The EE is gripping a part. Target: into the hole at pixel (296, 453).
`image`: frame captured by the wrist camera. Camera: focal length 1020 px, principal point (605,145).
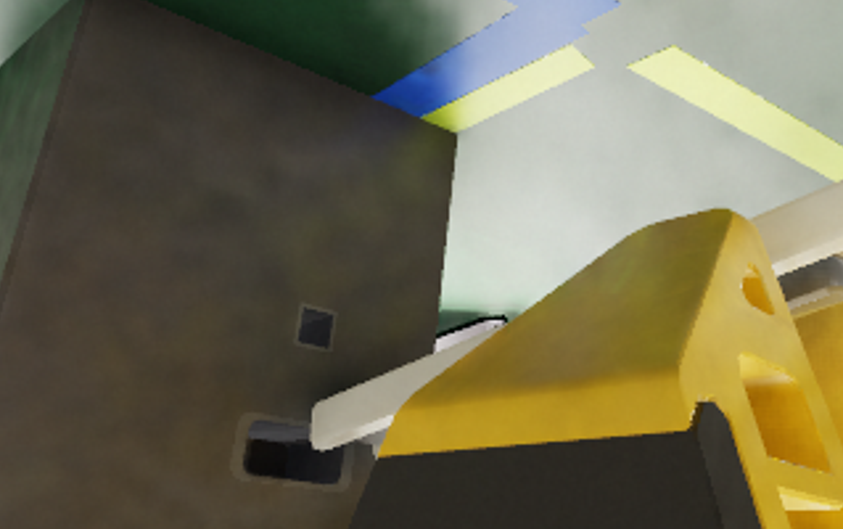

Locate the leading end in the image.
(348,435)
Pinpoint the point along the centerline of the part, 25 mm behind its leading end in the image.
(464,389)
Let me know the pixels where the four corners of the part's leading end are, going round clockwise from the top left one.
(308,402), (388,421), (387,465), (305,450)
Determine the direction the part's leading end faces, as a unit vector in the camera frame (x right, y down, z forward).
[-0.77, 0.39, 0.50]
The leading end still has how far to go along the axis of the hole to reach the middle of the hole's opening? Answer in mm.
2.1 mm
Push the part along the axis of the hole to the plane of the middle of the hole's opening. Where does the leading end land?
(341,436)
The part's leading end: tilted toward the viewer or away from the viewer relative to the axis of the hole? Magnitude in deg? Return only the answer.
8 deg toward
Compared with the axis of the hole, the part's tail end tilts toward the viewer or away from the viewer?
away
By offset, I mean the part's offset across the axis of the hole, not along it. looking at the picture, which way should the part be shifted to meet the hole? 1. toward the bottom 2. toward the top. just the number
1
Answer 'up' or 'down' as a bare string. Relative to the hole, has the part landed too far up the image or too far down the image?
up
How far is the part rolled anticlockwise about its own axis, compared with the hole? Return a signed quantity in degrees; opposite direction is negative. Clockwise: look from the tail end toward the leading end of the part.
0
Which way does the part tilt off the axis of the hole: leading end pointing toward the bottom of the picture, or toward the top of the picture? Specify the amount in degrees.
8 deg down
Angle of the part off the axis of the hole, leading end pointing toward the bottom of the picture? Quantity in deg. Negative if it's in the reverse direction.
8
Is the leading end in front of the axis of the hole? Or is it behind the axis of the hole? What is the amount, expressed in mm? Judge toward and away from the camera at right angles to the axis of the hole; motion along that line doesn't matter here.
7.8 mm behind
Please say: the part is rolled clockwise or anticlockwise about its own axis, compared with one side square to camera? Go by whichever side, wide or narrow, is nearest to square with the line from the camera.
clockwise
